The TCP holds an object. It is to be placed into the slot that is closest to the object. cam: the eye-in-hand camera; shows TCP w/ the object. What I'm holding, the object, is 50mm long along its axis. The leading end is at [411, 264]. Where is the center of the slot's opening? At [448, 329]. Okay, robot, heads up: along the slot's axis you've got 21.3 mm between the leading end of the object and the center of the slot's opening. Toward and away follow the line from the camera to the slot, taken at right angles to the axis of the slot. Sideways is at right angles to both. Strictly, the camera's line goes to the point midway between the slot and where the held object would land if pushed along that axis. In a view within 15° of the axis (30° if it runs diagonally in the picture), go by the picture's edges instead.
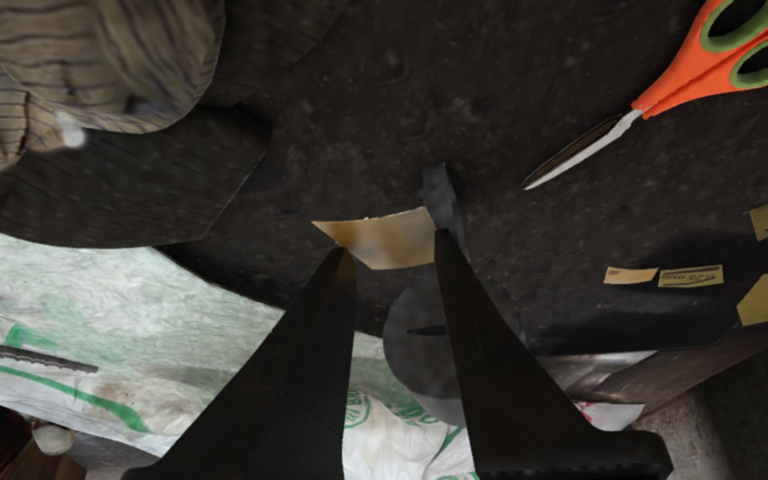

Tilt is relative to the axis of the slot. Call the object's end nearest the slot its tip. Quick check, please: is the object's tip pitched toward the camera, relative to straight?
No

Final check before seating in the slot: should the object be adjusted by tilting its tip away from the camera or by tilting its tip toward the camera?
It should be adjusted by tilting its tip 16° toward the camera.

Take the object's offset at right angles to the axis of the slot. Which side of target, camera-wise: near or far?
Far.

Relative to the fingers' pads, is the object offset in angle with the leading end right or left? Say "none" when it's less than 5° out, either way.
none

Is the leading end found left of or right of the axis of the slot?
Left

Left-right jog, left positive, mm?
-0.7 mm

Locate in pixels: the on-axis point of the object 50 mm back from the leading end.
[356, 215]

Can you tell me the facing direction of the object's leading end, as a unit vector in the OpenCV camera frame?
[0.32, 0.29, 0.90]

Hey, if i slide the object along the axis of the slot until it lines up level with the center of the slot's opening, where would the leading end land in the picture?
[427, 294]
